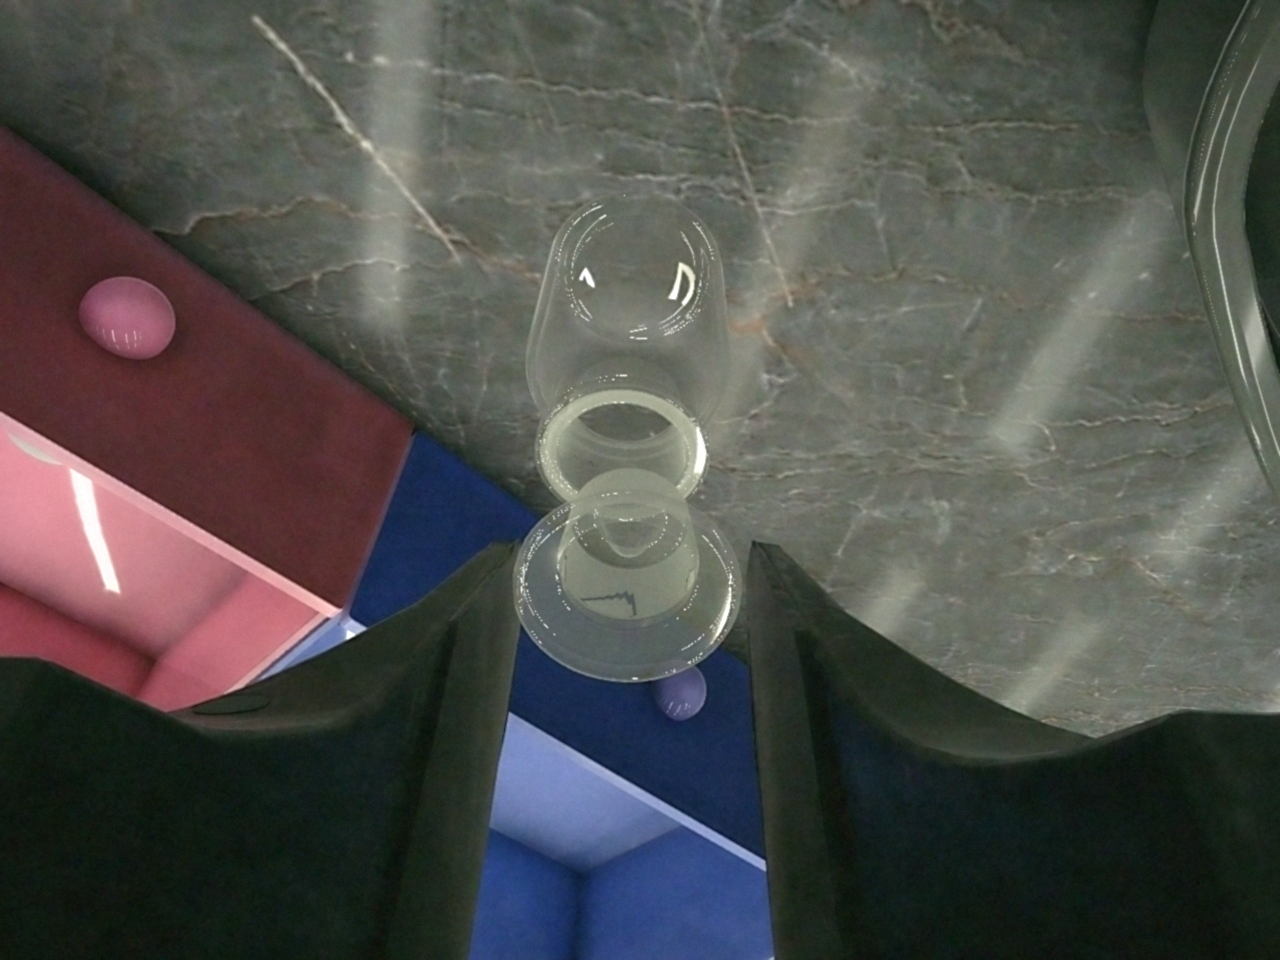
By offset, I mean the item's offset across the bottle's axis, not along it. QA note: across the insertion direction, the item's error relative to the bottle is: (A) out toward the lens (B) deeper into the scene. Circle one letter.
B
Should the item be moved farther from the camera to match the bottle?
No
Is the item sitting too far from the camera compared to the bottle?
Yes
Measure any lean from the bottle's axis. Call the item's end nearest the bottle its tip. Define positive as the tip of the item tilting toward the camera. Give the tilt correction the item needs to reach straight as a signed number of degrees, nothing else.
10
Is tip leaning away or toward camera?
away
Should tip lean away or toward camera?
toward
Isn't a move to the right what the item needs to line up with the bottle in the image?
No
